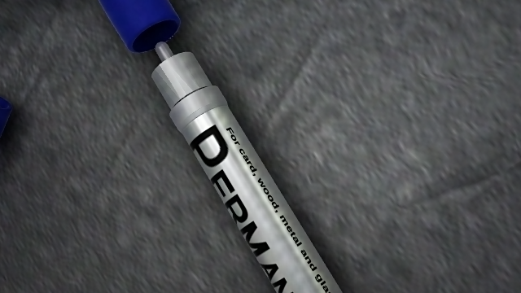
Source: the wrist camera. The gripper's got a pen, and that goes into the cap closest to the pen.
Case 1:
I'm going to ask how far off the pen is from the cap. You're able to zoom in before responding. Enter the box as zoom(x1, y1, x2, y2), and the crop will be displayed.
zoom(80, 0, 310, 230)
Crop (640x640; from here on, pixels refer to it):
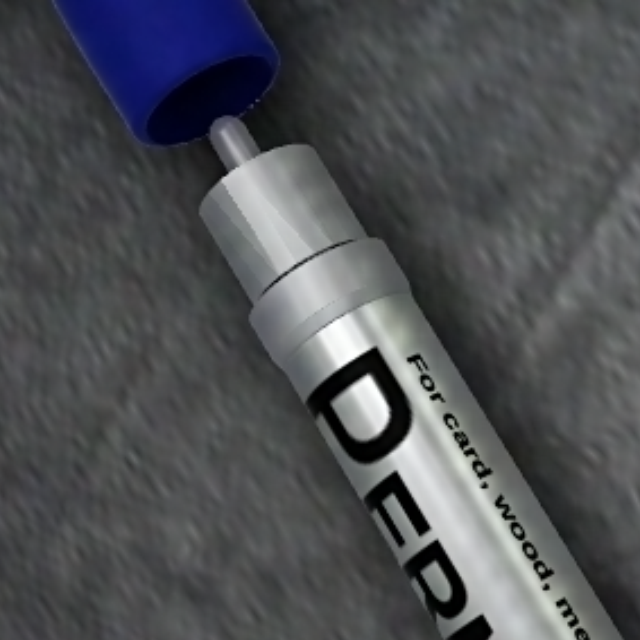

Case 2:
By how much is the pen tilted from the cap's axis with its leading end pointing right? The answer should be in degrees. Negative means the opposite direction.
1

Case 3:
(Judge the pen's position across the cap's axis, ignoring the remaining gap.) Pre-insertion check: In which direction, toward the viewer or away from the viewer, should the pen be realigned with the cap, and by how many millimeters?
Away from the viewer, 2 mm

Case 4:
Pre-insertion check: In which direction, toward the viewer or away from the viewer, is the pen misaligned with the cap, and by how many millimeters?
Toward the viewer, 2 mm

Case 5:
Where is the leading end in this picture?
[219, 119]

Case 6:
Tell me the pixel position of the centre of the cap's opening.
[210, 100]

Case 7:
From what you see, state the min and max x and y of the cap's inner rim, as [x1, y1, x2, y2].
[146, 55, 272, 144]

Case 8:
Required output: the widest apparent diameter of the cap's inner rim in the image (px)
143 px

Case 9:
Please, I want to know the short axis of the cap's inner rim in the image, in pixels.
58 px

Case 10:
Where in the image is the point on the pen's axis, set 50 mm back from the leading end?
[482, 554]

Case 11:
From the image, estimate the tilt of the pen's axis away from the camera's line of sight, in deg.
67 deg

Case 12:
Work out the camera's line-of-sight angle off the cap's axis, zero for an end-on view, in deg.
67 deg

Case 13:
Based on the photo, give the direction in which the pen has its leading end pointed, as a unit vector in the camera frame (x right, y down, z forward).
[-0.52, -0.84, 0.16]

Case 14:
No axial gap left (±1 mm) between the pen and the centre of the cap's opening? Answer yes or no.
no

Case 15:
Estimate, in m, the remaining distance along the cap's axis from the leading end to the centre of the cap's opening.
0.003 m

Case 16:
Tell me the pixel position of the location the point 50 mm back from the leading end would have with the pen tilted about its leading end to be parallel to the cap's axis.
[487, 552]
